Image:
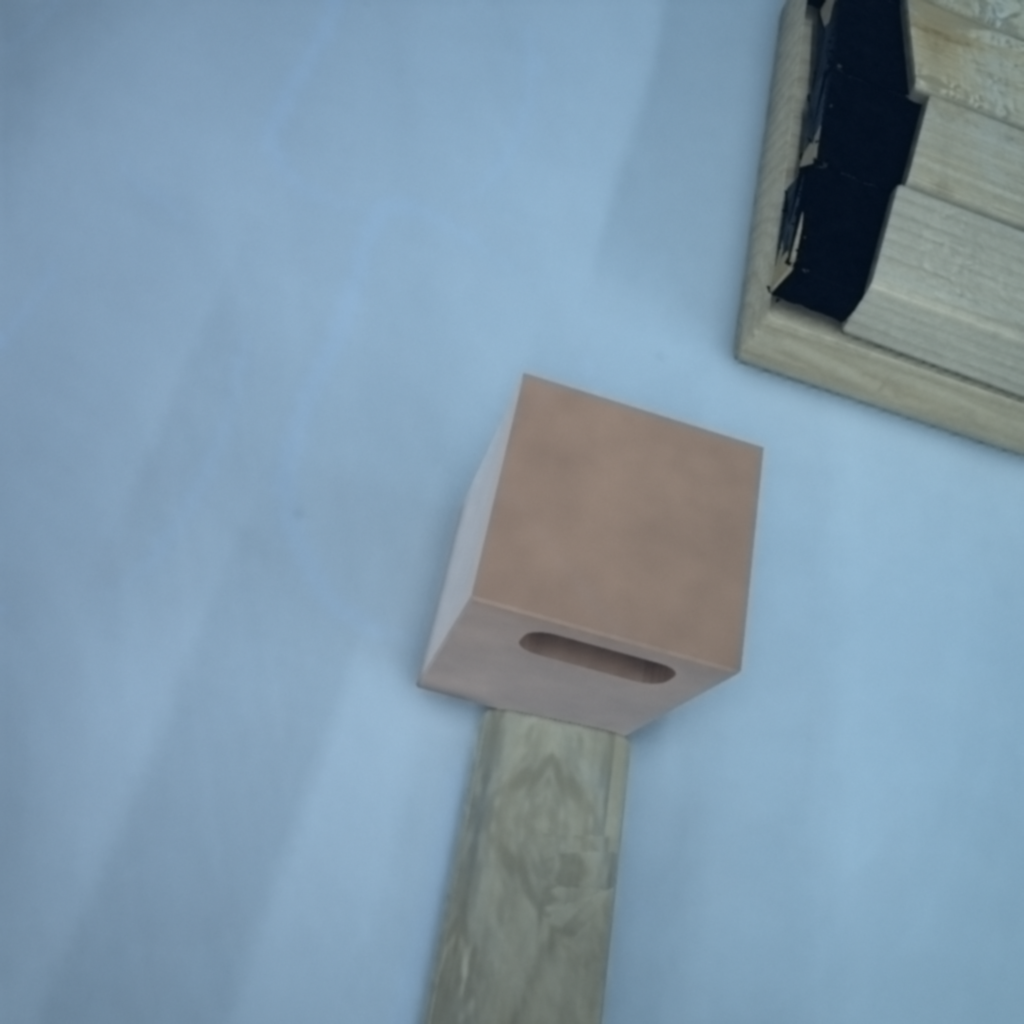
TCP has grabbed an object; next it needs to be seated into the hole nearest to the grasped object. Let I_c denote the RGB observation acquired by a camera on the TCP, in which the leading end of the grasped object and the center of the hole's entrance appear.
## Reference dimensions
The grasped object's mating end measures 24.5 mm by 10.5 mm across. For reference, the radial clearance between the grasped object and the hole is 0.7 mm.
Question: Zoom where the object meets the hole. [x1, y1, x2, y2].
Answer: [330, 464, 890, 1024]
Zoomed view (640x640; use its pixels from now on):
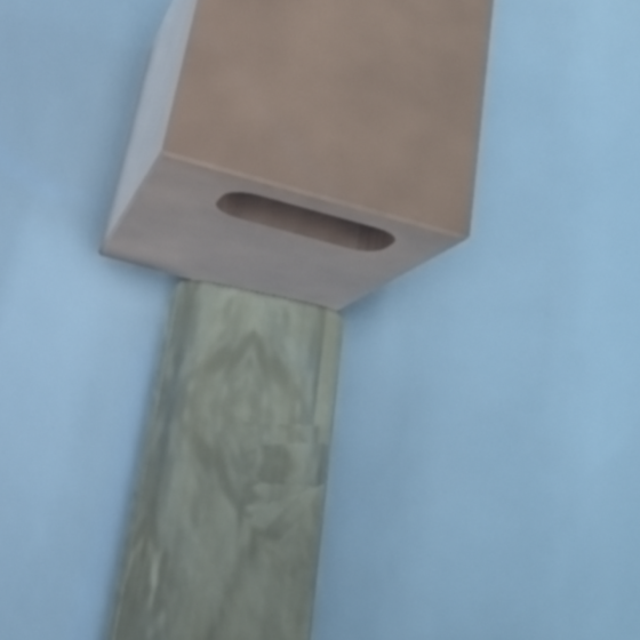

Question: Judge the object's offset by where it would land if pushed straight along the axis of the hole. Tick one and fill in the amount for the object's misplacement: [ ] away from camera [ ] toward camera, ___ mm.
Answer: Away from camera, 3.3 mm

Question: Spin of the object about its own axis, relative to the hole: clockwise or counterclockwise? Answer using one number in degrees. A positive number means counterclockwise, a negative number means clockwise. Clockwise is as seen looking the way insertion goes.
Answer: +6

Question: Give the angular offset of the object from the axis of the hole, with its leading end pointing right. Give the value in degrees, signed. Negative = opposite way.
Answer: -2

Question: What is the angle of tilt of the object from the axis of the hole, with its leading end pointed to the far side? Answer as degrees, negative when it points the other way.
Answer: +4

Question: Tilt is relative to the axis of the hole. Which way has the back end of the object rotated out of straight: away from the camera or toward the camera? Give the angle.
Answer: Toward the camera, 4°
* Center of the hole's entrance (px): (305, 222)
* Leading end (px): (258, 301)
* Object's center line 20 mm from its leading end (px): (236, 445)
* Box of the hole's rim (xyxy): [216, 192, 394, 251]
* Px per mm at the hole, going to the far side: 2.2
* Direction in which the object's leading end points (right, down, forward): [0.17, -0.85, 0.50]
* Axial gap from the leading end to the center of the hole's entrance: 11.6 mm
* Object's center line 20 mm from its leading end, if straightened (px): (231, 446)
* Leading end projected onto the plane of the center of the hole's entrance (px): (272, 223)
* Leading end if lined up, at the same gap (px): (291, 301)
